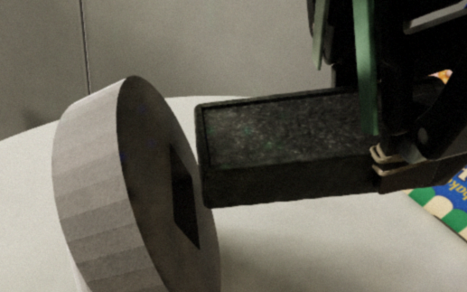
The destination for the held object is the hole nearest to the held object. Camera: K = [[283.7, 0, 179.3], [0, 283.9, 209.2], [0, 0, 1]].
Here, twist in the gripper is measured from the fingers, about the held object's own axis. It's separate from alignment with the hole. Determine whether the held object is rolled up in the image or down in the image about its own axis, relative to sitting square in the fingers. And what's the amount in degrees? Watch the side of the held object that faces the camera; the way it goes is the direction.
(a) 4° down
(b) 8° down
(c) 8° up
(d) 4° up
b

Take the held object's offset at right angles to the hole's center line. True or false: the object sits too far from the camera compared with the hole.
True

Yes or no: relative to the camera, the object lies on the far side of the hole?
Yes

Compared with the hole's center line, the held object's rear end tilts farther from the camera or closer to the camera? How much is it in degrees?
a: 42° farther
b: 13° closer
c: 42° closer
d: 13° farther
d

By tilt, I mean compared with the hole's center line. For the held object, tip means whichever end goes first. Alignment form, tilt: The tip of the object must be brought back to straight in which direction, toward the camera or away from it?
The tip must be brought back 13° away from the camera.

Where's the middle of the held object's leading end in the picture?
[197, 157]

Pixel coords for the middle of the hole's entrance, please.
[184, 195]

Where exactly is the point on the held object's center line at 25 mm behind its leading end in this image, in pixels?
[244, 151]

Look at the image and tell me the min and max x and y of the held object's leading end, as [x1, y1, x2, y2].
[192, 105, 202, 208]

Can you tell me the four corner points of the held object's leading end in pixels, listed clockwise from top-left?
[192, 105], [200, 169], [202, 208], [195, 148]

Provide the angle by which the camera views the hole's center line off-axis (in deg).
74

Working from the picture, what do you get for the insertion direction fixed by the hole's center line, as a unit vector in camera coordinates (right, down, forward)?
[-0.92, 0.27, 0.30]

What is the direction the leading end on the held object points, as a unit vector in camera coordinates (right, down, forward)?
[-0.99, 0.10, 0.06]

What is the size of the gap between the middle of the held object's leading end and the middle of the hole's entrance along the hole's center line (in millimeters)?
11.3

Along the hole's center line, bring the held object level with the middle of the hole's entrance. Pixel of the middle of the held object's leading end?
[178, 163]
